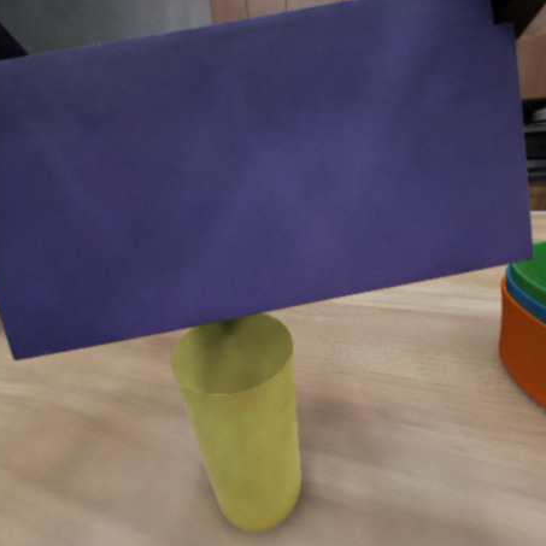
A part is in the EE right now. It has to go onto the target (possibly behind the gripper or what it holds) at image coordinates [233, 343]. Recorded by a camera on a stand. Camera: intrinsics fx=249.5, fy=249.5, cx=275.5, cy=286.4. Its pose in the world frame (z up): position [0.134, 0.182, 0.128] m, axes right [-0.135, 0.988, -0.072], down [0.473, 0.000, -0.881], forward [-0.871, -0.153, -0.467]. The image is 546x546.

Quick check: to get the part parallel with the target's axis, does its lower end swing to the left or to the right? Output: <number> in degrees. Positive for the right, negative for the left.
-4
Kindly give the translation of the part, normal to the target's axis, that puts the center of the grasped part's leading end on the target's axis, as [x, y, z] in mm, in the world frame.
[4.1, -14.2, 0.0]
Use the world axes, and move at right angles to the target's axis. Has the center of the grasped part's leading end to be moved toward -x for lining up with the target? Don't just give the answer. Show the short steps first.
Move to the right ≈ -14.7 mm, along [-0.29, 0.96, 0.00]
Move away from the viewer ≈ 0.2 mm, along [-0.96, -0.29, 0.00]
x: -14.7 × -0.29 + 0.2 × -0.96 = 4.1 mm
Final answer: no
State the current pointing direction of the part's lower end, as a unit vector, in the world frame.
[0.35, 0.17, -0.92]
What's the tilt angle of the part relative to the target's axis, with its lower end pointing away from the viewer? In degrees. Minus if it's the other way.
-23
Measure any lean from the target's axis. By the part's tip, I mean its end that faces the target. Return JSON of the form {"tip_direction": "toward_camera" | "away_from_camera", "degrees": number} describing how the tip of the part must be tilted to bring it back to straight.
{"tip_direction": "away_from_camera", "degrees": 23}
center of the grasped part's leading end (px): (274, 285)
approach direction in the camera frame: [0.07, 0.88, 0.47]
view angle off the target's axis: 51°
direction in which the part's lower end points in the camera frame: [0.19, 0.98, 0.10]
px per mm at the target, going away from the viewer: 2.0
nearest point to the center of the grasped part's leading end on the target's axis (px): (223, 292)
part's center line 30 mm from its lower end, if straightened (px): (265, 172)
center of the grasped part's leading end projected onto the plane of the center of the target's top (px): (278, 336)
